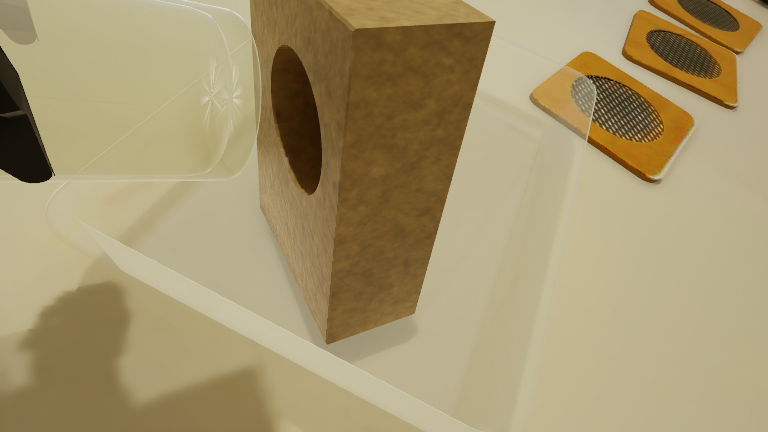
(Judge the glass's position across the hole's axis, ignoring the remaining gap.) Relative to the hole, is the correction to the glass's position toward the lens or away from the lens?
Away from the lens

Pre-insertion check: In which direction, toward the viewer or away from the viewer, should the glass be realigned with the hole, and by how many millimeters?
Away from the viewer, 20.1 mm

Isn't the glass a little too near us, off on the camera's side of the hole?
Yes

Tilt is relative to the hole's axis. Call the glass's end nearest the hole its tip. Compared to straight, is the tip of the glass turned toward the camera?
No

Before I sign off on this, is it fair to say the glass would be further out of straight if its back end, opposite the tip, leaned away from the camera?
No

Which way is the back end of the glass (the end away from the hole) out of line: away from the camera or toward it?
Toward it

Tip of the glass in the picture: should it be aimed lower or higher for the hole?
higher

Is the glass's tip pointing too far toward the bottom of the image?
Yes

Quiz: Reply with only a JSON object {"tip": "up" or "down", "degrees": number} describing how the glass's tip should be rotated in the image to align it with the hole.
{"tip": "up", "degrees": 11}

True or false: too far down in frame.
False

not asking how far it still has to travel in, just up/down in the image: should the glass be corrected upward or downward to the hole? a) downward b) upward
a

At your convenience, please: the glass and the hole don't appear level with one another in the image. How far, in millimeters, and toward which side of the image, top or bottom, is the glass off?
Toward the top, 12.7 mm
